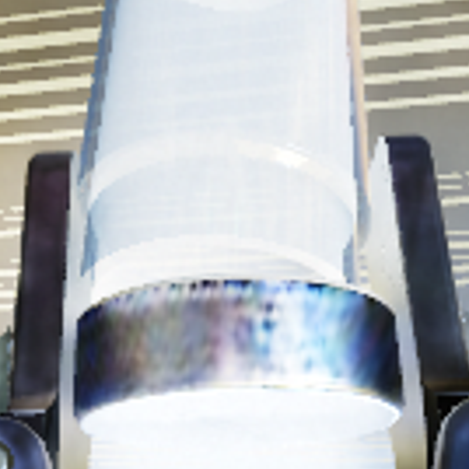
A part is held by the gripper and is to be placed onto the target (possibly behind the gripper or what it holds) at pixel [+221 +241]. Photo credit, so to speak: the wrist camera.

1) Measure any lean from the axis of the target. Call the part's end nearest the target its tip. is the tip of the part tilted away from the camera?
no
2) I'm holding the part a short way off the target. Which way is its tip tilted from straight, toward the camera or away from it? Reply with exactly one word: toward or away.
toward
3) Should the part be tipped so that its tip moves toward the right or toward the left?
Its tip should move toward the right.
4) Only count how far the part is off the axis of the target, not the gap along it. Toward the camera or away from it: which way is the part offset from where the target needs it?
Away
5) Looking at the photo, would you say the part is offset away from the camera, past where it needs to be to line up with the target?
Yes
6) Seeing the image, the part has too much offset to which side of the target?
The right
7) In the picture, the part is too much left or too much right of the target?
Too much right
